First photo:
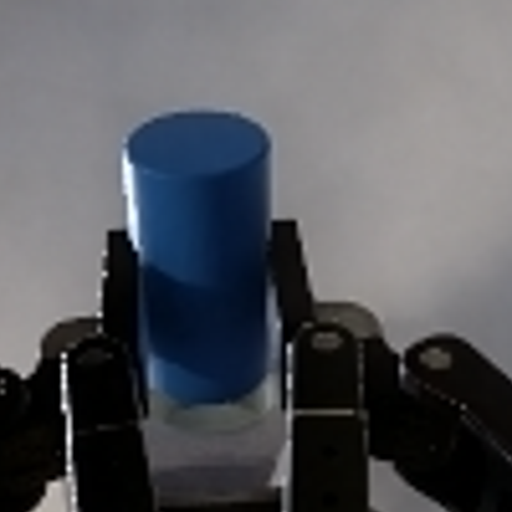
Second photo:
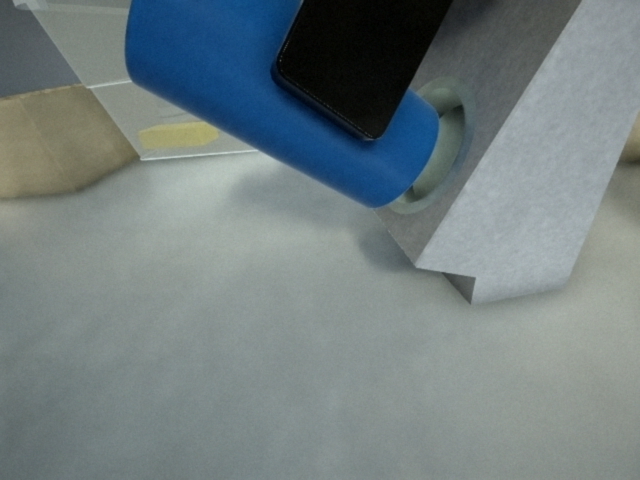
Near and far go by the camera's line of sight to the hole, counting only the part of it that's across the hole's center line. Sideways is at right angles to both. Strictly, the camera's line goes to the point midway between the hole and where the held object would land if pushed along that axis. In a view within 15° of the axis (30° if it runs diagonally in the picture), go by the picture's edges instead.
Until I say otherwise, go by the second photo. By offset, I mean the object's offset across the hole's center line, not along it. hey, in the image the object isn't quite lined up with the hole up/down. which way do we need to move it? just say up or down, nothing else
up
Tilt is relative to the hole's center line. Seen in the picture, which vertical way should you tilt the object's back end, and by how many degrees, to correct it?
Down, 12°
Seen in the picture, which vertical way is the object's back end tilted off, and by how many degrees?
Up, 12°
